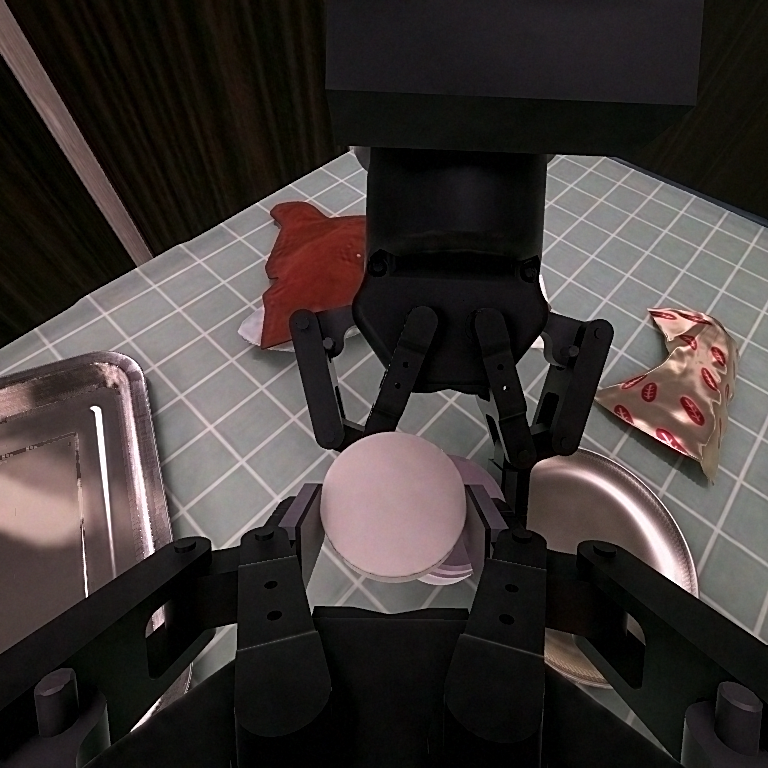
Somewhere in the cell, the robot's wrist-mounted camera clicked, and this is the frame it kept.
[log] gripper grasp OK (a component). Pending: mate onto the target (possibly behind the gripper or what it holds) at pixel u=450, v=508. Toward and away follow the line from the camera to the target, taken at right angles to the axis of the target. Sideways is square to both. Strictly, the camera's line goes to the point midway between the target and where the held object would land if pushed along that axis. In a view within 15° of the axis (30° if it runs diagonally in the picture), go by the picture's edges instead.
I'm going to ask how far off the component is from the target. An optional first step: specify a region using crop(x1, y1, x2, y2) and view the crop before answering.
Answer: crop(190, 280, 600, 690)
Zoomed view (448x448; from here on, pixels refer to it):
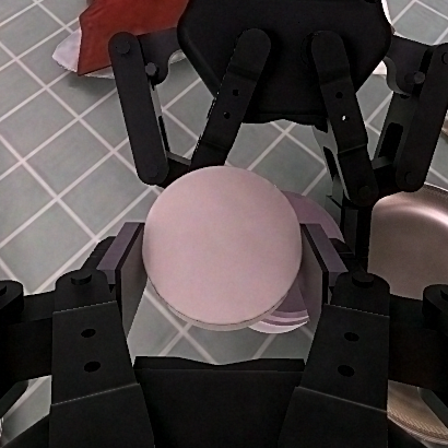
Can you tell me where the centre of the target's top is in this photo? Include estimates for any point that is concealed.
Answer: x=284, y=249
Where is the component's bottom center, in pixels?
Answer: x=222, y=247
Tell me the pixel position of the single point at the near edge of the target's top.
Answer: x=258, y=310
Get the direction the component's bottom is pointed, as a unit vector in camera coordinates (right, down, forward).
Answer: [0.03, 0.57, 0.82]
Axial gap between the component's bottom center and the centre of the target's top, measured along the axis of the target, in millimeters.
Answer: 4 mm
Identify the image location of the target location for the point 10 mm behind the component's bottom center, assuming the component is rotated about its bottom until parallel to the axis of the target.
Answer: x=223, y=239
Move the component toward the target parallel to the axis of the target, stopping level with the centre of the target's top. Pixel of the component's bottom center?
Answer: x=221, y=250
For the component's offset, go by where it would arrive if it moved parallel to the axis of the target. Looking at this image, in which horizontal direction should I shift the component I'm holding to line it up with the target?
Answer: To the right.
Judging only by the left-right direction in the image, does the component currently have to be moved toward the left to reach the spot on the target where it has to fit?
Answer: No
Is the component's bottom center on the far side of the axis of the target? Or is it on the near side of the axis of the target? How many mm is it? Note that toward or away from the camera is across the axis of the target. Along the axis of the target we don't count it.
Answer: 11 mm to the near side
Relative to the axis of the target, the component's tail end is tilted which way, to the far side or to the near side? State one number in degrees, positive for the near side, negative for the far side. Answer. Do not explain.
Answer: -1.5
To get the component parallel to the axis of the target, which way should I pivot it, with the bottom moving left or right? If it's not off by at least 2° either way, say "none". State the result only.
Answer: left
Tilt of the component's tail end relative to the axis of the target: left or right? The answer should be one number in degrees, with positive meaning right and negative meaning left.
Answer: -5.0
